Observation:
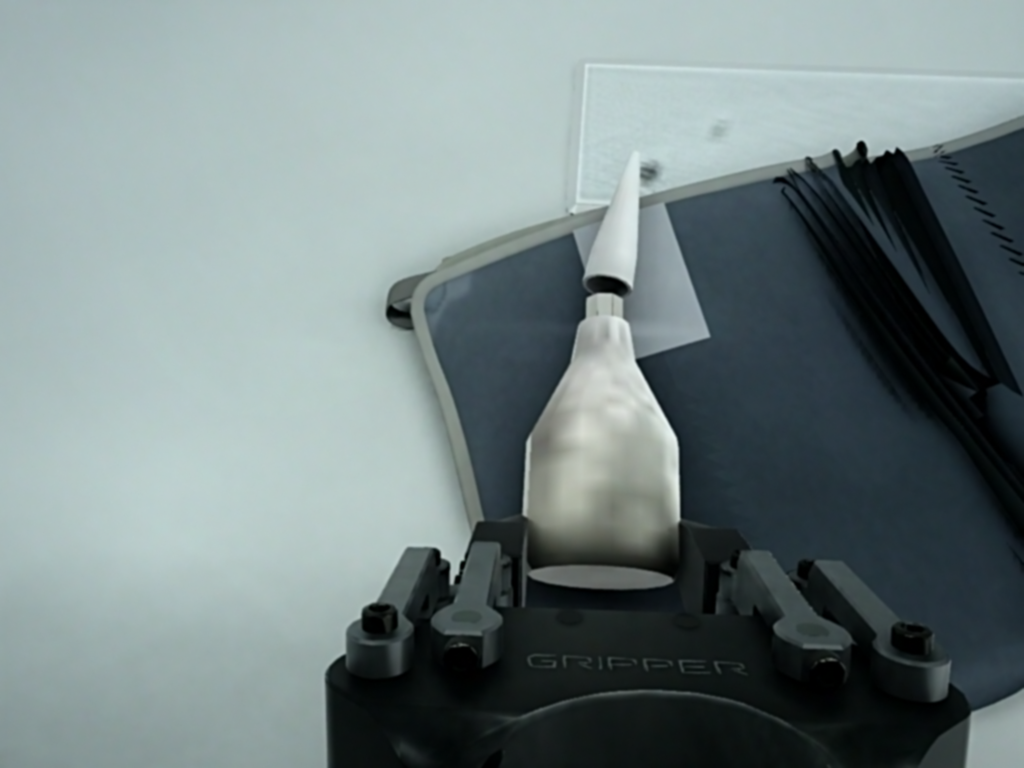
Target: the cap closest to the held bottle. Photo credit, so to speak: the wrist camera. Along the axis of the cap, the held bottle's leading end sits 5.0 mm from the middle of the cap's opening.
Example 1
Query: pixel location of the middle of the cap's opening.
[606, 286]

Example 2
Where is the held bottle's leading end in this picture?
[604, 301]

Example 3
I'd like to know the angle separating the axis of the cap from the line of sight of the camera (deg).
62.2 degrees

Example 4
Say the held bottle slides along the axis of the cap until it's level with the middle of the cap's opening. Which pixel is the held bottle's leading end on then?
[607, 287]

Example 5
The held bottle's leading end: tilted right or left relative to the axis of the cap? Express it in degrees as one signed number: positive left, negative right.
9.8

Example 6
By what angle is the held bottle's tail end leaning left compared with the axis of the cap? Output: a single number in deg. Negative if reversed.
-9.8

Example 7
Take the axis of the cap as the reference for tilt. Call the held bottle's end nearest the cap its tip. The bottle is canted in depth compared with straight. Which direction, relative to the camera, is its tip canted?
Away from the camera

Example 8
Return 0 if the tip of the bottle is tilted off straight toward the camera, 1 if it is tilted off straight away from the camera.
1
